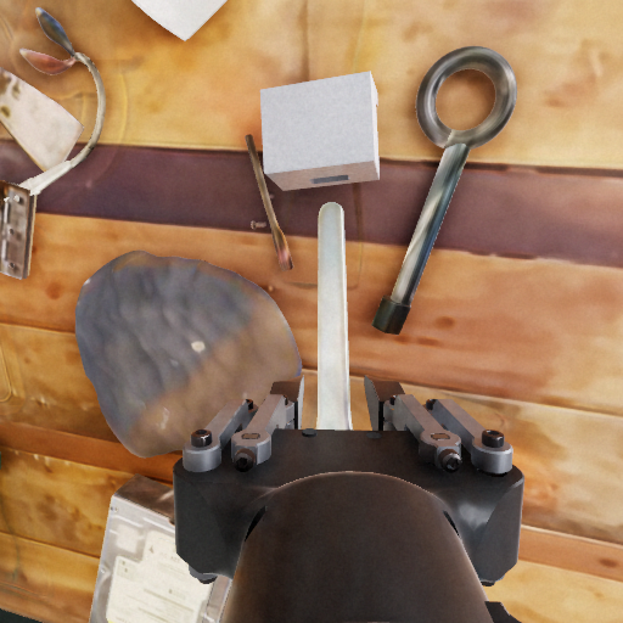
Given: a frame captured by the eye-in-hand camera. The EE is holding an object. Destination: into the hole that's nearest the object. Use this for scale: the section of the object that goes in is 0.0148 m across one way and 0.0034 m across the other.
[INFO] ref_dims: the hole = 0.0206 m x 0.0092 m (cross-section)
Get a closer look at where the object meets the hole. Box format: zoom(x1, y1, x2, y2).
zoom(270, 170, 430, 330)
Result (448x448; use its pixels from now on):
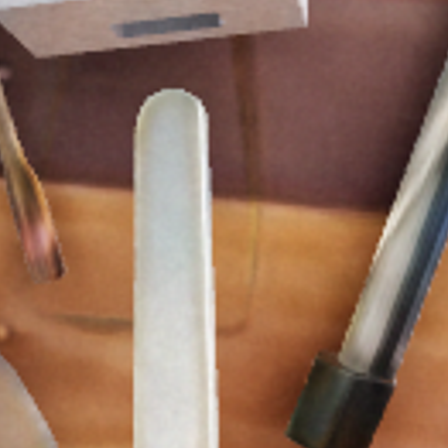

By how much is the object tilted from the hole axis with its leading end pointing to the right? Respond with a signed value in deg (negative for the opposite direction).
2

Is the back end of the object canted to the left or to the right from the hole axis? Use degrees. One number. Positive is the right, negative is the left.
-2

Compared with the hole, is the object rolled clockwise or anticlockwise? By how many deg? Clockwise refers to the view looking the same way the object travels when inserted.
15° anticlockwise

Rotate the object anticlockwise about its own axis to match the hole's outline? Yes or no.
No

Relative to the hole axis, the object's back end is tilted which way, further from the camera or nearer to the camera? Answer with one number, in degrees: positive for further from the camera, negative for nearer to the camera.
0
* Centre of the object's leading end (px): (170, 90)
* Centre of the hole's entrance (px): (166, 25)
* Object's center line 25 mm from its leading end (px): (173, 223)
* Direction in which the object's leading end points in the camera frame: [-0.02, -1.00, 0.02]
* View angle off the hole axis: 73°
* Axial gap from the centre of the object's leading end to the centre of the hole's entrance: 12.2 mm
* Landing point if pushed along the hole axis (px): (167, 26)
